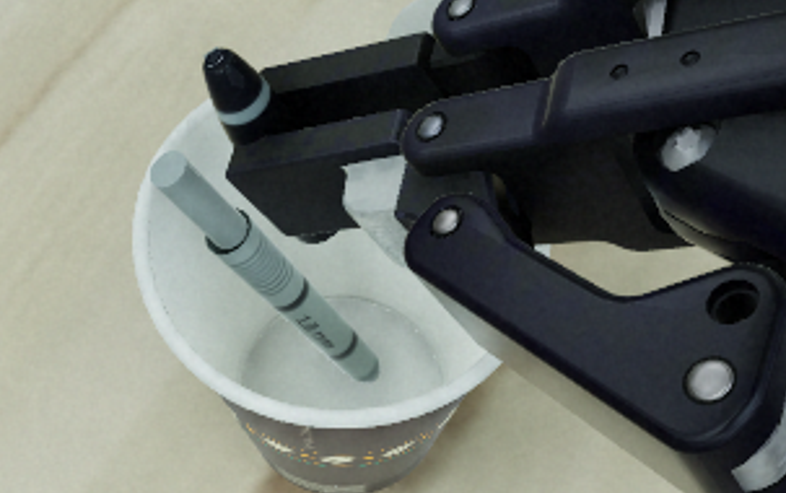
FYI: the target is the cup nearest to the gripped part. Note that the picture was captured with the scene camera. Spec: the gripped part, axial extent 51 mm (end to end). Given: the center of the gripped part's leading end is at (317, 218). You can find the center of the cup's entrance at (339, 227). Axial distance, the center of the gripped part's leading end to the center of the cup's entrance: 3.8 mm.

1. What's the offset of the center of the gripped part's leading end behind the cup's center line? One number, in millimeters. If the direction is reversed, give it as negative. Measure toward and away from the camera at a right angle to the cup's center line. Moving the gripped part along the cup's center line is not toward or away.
0
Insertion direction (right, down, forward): [0.04, 0.33, 0.94]
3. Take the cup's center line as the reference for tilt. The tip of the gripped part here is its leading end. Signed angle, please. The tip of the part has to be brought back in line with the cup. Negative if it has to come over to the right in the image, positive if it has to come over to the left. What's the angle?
17°
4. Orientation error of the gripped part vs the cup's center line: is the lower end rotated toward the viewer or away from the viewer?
Toward
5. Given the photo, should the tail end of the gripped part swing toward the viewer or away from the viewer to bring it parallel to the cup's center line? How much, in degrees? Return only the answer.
5° toward
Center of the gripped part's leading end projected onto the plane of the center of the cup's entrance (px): (318, 227)
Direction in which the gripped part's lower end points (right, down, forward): [0.34, 0.38, 0.86]
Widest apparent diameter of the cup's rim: 390 px
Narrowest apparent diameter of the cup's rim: 344 px
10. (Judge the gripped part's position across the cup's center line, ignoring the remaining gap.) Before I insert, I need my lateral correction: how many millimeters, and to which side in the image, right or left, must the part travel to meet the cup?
4 mm, right
